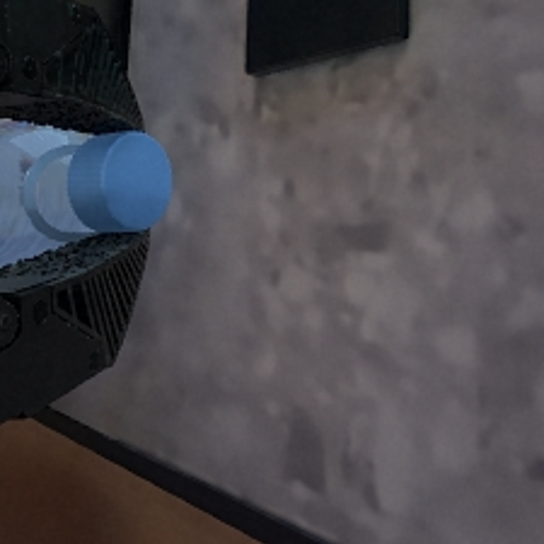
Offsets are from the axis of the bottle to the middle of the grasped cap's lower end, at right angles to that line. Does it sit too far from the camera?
Yes.

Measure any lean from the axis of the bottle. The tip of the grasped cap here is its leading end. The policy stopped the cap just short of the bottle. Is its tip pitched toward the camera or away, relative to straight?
Its tip is pitched toward the camera.

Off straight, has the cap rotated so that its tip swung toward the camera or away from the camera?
Toward the camera

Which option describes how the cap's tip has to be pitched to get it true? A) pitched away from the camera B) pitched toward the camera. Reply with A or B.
A

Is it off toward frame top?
Yes

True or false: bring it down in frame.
True
